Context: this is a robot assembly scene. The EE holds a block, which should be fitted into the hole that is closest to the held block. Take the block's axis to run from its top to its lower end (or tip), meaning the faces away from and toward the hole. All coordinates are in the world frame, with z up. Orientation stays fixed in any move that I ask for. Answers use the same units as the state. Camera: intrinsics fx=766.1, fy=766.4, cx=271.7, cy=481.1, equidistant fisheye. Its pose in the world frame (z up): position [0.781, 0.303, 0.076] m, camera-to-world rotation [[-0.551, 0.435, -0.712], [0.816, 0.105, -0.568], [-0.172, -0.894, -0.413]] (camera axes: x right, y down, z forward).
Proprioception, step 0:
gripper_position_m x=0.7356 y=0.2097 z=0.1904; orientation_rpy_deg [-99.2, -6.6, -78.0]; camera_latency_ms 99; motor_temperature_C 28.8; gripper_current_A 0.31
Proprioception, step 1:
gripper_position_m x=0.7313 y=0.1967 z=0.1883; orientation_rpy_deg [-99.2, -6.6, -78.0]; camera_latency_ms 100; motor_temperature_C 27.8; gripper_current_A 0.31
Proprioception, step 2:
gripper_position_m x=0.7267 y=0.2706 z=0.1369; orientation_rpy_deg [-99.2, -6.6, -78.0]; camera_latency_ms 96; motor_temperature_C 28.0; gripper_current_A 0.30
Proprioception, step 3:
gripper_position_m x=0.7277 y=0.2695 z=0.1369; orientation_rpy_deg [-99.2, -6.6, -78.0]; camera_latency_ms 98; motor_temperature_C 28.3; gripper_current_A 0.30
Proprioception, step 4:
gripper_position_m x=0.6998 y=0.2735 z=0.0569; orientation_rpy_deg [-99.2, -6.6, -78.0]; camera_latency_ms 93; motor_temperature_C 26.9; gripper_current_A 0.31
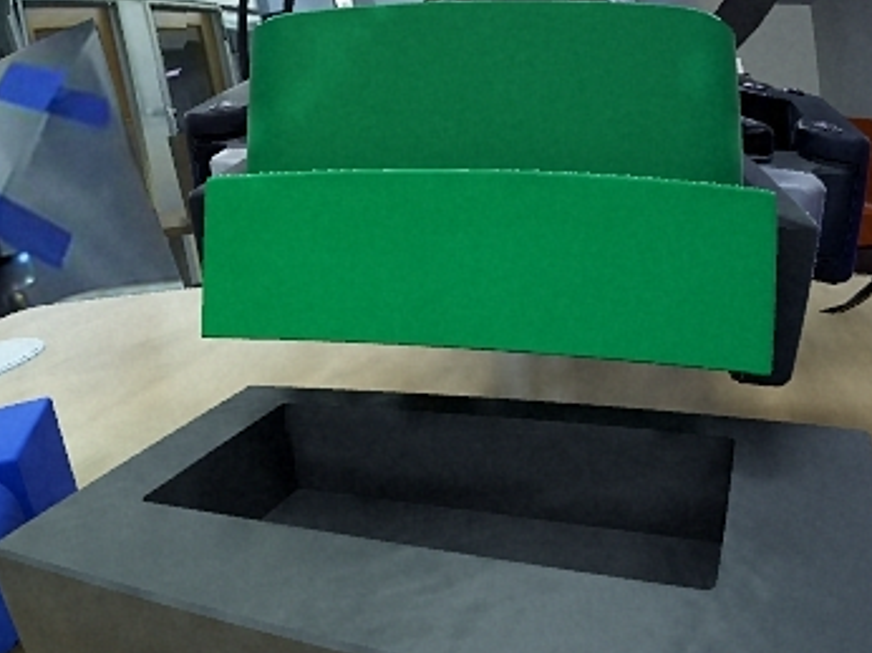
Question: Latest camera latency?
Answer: 93 ms
